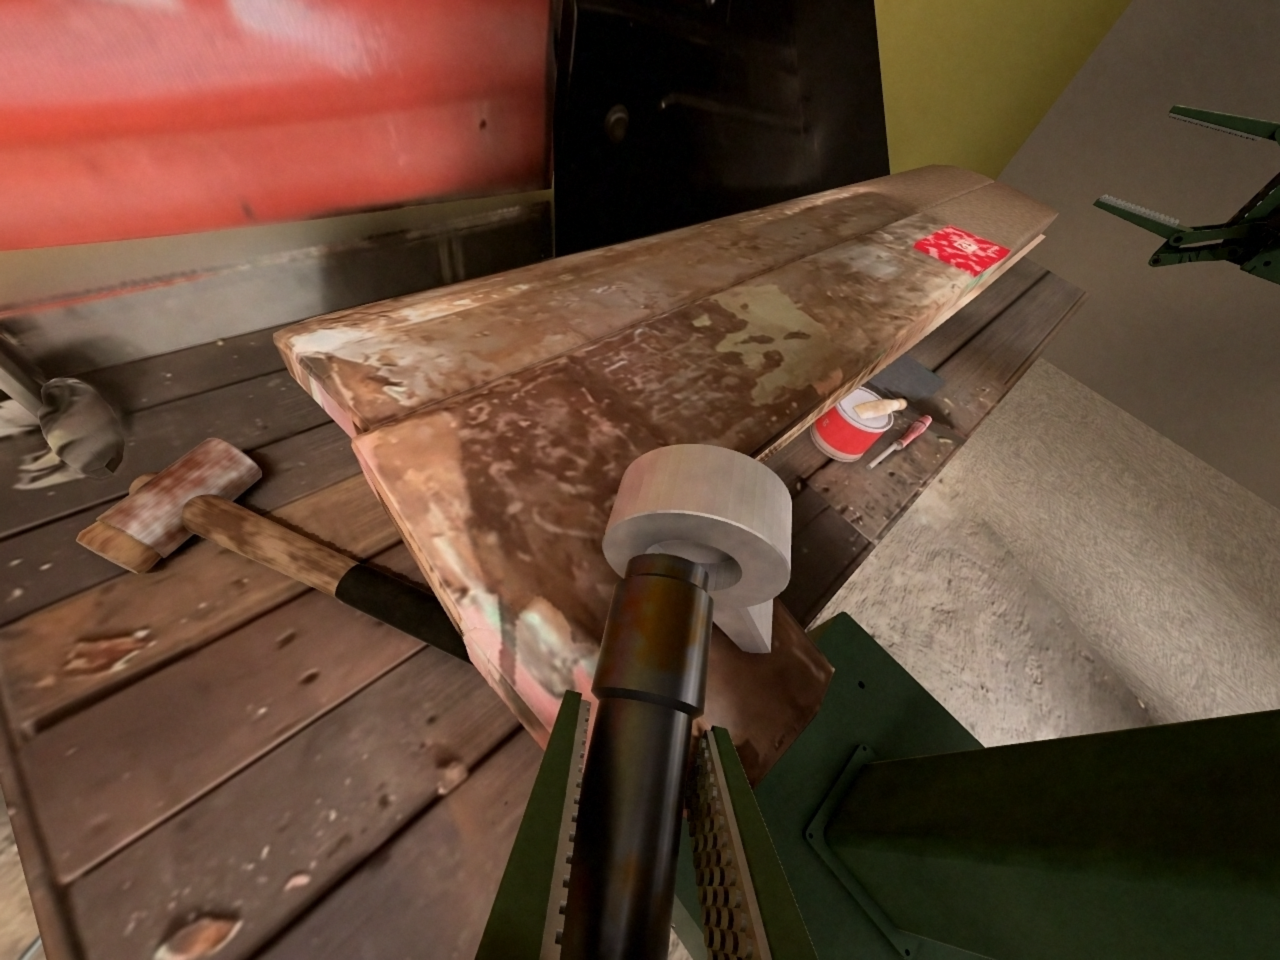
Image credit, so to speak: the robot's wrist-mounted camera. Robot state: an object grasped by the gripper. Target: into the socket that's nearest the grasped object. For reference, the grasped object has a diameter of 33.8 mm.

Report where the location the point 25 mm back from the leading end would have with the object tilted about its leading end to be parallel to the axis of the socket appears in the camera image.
[653, 636]
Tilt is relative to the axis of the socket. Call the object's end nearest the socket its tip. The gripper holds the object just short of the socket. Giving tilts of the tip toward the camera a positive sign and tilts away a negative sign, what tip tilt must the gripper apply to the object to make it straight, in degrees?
-3°
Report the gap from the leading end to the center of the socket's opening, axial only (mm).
2.2
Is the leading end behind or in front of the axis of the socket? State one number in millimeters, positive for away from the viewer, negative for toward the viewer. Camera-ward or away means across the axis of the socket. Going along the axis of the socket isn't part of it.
-0.4
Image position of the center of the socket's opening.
[691, 567]
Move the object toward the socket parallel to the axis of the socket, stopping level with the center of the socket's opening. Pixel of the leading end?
[669, 562]
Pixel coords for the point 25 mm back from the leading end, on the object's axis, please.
[656, 639]
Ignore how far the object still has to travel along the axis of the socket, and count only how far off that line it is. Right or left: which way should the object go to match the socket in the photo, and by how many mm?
Right, 8.1 mm
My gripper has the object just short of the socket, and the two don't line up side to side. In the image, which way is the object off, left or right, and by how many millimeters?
Left, 8.1 mm
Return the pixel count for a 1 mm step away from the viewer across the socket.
1.4
